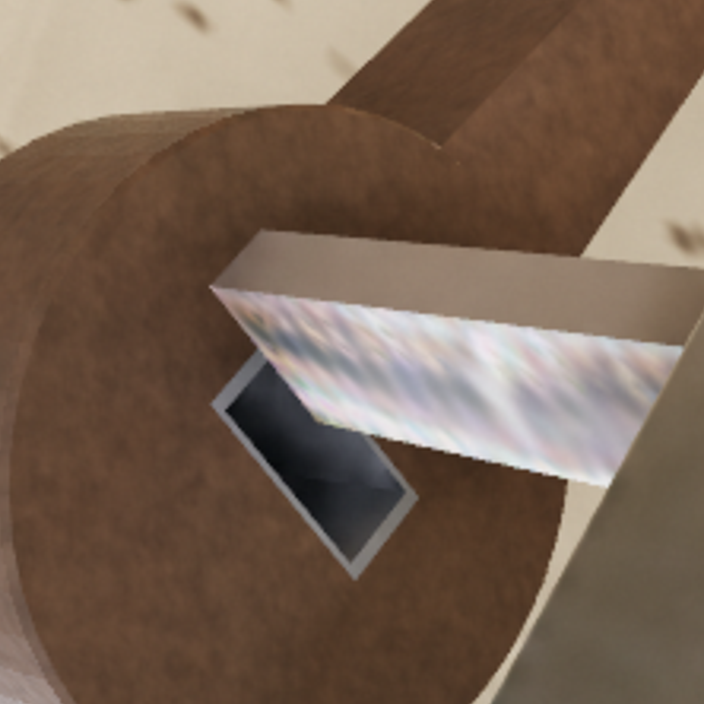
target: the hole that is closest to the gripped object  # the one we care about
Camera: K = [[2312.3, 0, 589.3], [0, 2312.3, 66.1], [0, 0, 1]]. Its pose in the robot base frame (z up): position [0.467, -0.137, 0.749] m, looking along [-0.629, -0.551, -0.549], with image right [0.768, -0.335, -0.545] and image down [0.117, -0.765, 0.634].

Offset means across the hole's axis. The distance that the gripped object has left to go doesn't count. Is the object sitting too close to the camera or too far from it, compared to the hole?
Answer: Too close
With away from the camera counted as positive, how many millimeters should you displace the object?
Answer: 6 mm
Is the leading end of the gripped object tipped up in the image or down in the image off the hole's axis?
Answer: Up
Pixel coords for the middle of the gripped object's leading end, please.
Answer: x=282, y=326
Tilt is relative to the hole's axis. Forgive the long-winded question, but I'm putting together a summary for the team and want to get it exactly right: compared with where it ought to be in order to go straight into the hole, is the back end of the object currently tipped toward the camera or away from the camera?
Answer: Toward
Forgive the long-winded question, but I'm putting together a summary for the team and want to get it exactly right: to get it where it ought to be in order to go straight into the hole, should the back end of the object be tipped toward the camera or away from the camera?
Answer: Away
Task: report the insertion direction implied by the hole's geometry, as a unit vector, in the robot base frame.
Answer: [-0.98, -0.21, 0.00]
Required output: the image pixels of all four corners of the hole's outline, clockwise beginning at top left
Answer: x=285, y=338, x=406, y=491, x=350, y=564, x=224, y=410
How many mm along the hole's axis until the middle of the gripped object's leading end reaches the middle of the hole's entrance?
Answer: 3 mm
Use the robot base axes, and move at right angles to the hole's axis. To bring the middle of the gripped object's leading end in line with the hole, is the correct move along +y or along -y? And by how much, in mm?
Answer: -y, 9 mm
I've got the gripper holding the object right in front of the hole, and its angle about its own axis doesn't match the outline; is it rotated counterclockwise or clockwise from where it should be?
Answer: It's rotated 2° counterclockwise from where it should be.
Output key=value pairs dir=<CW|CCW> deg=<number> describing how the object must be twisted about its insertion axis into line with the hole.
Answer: dir=CW deg=2
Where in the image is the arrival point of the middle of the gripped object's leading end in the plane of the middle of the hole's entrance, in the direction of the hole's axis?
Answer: x=258, y=324
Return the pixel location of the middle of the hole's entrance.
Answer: x=318, y=452
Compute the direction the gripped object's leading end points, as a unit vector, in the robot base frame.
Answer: [-0.97, -0.21, -0.08]
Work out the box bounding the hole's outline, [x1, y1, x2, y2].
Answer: [224, 338, 406, 564]
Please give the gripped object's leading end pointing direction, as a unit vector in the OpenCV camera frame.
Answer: [-0.63, 0.00, 0.78]
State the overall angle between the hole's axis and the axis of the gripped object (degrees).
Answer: 5 degrees
